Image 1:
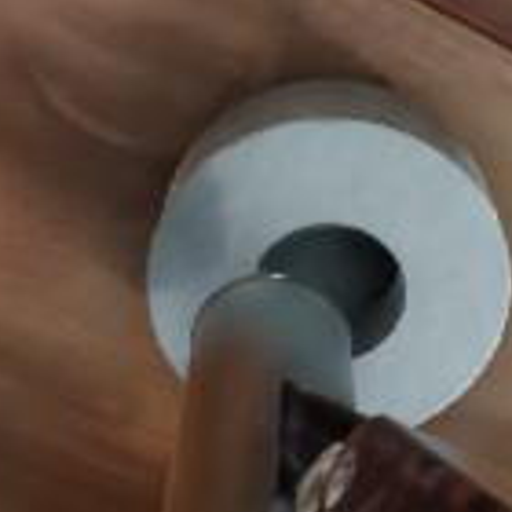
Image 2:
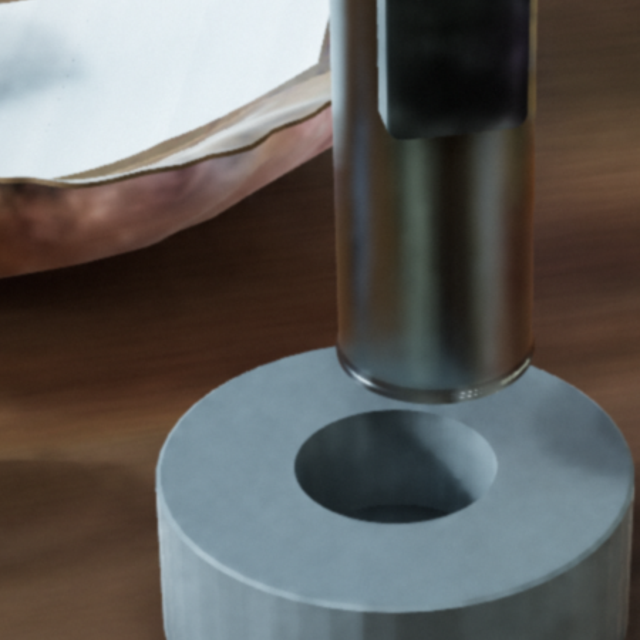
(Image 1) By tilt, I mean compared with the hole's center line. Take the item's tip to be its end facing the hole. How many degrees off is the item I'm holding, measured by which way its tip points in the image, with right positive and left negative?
-2°
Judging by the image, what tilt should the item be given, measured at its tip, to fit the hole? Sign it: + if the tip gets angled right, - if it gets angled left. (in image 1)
2°
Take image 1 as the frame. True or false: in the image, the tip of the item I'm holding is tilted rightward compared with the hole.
False
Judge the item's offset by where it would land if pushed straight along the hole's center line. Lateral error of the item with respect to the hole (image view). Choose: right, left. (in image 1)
Left
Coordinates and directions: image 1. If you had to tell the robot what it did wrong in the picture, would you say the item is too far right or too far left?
I'd say it's too far left.
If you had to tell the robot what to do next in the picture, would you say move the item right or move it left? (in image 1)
I'd say move it right.
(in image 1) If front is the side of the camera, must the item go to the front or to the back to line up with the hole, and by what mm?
To the front, 3 mm.
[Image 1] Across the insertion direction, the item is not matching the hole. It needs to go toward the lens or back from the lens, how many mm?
Toward the lens, 3 mm.
